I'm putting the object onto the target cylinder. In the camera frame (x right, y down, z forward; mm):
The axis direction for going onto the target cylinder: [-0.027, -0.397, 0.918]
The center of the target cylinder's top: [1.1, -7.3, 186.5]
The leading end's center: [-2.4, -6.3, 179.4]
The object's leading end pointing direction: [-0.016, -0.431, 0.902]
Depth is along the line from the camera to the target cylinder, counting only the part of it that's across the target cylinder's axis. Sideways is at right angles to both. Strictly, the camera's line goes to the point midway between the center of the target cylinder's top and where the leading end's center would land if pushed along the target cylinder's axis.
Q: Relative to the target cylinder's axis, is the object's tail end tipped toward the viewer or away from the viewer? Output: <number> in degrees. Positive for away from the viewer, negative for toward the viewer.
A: +2
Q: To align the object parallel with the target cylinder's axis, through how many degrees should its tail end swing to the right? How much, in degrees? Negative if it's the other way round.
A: +1
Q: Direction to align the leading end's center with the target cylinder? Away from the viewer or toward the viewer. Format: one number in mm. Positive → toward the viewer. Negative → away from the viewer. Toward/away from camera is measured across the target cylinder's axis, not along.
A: -2.1
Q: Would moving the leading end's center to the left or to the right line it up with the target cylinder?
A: Right
